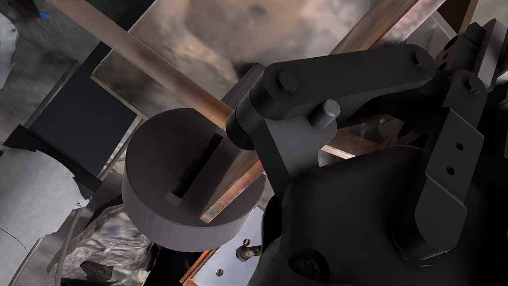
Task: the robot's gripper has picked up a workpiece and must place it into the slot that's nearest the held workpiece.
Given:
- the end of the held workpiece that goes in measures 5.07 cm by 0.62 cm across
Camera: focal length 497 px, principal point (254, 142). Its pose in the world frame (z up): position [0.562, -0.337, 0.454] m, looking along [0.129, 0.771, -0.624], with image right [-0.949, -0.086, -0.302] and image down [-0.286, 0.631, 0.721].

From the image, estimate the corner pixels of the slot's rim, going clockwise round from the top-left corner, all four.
(213, 131), (224, 137), (181, 198), (169, 192)

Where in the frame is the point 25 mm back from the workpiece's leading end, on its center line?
(241, 168)

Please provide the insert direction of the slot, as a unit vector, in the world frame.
[0.20, 0.98, 0.00]

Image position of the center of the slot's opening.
(198, 163)

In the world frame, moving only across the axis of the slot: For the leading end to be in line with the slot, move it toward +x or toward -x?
+x

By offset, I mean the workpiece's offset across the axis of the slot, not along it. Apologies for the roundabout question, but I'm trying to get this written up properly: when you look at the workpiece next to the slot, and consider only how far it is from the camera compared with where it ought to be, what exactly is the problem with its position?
It's too close to the camera

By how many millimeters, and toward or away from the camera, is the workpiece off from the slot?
13 mm toward the camera.

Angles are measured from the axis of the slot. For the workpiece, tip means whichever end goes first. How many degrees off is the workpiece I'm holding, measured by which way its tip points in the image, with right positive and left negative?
-11°

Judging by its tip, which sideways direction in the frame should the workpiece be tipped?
Right

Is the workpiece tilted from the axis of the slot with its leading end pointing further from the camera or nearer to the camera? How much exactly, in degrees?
1 degree further

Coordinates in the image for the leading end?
(223, 187)

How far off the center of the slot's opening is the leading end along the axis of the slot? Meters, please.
0.006 m

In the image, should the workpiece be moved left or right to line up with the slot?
Left

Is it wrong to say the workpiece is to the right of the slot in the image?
No

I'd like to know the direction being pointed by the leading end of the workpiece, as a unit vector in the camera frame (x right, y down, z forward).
[-0.43, 0.48, 0.76]

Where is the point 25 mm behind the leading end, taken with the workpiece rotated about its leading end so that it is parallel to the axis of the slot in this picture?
(233, 164)

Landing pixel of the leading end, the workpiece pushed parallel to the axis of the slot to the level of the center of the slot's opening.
(220, 192)

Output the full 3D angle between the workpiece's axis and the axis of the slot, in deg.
11

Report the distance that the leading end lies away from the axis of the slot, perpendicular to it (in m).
0.023
